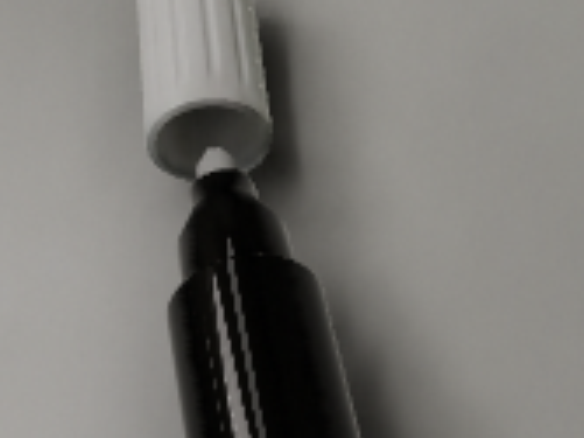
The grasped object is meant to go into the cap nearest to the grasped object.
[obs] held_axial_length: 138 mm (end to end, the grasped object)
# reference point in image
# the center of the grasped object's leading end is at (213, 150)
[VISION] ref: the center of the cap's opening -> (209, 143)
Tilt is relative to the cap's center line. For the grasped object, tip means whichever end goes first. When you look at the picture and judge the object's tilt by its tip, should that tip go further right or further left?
The tip should go further right.

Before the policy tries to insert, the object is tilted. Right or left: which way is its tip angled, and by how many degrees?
Left, 4.0 degrees

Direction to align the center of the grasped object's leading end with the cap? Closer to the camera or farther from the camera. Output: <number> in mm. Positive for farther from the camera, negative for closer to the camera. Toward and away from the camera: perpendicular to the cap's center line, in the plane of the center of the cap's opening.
3

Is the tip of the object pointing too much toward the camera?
No

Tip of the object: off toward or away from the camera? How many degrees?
Away, 4.3°

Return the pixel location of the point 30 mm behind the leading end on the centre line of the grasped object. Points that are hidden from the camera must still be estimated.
(260, 380)

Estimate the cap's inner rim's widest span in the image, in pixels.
109 px

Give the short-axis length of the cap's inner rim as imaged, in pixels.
72 px

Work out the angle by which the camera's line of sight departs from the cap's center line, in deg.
48.8 degrees

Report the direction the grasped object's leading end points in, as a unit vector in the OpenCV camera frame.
[-0.19, -0.76, 0.62]

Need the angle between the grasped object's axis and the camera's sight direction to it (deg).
44.9 degrees

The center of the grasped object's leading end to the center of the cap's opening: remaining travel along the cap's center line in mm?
3 mm

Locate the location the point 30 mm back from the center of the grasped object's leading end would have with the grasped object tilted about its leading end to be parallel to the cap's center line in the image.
(239, 397)

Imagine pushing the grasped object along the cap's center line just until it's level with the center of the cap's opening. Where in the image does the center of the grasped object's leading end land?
(211, 126)
